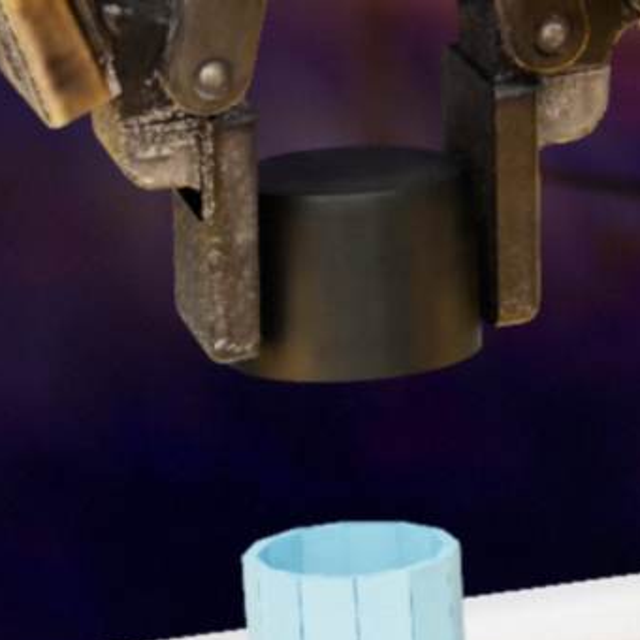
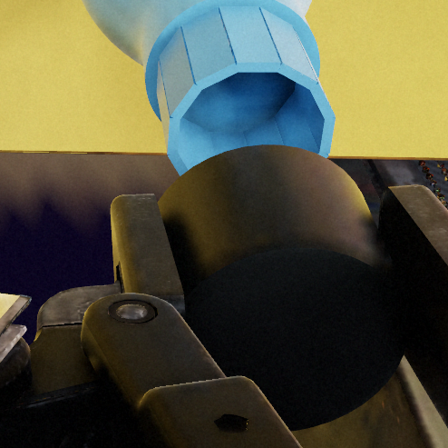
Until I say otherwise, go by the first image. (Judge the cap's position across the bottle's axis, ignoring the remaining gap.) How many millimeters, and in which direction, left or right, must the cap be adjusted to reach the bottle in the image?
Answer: 2.3 mm, left

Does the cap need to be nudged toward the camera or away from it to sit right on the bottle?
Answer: Toward it

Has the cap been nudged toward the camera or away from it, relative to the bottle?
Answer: Away from it
